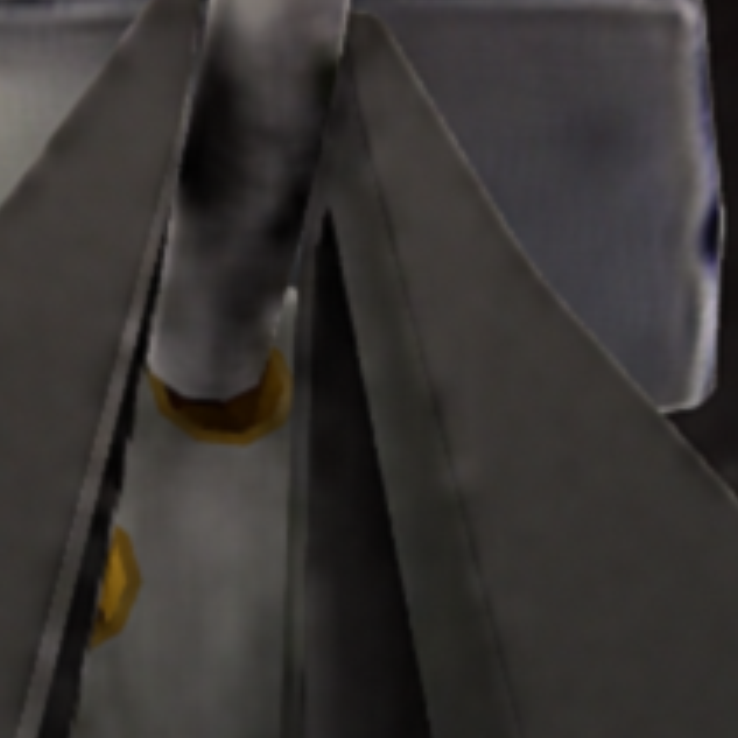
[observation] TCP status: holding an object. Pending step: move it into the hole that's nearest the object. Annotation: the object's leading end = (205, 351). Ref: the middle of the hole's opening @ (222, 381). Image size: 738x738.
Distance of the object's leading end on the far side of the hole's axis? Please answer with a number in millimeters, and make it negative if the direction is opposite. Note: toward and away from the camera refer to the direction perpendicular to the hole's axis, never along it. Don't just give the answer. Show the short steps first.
Leading end at (205, 351), hole at (222, 381)
Gap along the axis ≈ 15.4 mm
Pushed straight in, it lands at (184, 443)
Its miss has a component of 69.0 px toward the camera
Scale that way ≈ 8.9 px/mm
Offset = 69.0 / 8.9 = 7.8 mm
So: -7.8
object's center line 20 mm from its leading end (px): (234, 205)
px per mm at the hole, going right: 9.7
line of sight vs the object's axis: 35°
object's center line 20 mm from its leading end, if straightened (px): (236, 206)
